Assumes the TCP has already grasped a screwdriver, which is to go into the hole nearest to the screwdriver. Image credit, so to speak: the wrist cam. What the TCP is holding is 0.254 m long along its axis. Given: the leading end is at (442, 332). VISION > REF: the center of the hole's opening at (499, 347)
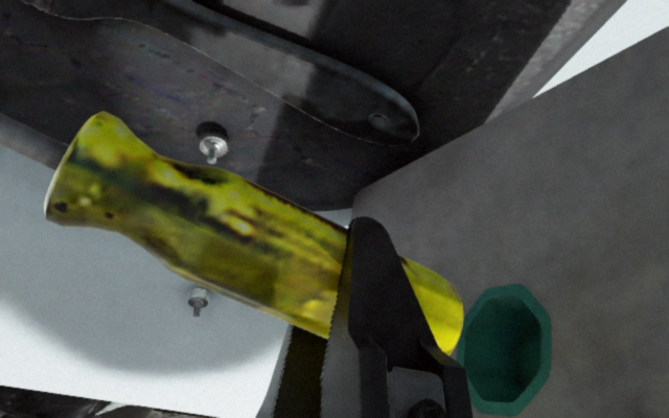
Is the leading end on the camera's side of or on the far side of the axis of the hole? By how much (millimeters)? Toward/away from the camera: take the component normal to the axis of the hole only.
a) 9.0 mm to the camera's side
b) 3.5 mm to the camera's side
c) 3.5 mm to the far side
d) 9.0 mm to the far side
b
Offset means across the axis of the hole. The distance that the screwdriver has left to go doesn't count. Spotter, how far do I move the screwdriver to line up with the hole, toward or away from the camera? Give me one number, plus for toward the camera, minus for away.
-3.5 mm
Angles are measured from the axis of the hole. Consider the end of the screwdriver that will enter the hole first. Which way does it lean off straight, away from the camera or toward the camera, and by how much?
Toward the camera, 7°
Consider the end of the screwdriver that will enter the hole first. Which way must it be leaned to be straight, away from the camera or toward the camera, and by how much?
Away from the camera, 7°
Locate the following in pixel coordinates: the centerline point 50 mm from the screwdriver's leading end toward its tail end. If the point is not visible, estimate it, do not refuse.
(244, 239)
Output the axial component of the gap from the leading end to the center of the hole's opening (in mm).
20.5 mm
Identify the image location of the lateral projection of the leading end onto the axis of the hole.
(433, 330)
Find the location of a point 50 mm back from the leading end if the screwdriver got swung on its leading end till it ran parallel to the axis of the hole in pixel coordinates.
(236, 277)
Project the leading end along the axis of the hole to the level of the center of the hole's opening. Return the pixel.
(509, 350)
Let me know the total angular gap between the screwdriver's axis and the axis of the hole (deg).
11 degrees
